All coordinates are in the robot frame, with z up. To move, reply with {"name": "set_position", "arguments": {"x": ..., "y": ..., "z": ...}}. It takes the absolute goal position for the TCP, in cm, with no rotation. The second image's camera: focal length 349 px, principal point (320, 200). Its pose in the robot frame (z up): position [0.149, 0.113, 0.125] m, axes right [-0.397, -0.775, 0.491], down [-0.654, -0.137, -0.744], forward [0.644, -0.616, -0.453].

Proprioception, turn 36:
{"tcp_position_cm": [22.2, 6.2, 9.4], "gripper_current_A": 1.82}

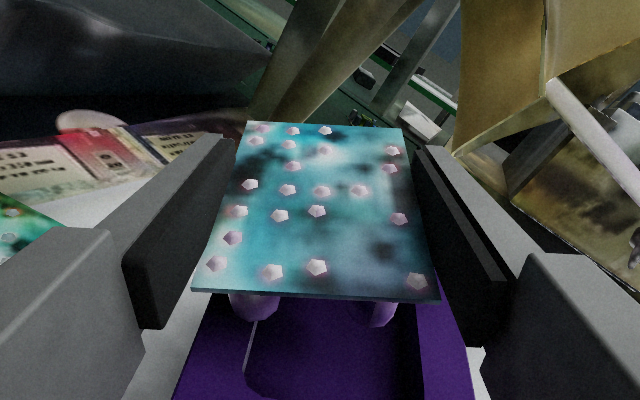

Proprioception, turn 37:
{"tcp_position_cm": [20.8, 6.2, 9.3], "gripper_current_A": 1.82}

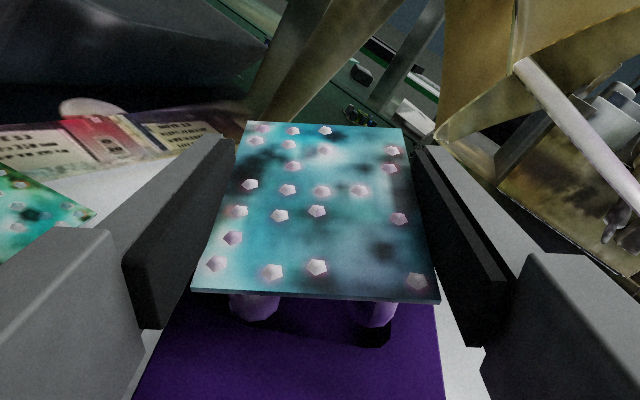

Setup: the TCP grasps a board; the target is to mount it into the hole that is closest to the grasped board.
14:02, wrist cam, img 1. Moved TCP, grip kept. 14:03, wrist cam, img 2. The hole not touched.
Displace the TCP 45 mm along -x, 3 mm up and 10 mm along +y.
{"name": "set_position", "arguments": {"x": 16.3, "y": 7.2, "z": 9.6}}
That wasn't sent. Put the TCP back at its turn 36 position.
{"name": "set_position", "arguments": {"x": 22.2, "y": 6.2, "z": 9.4}}
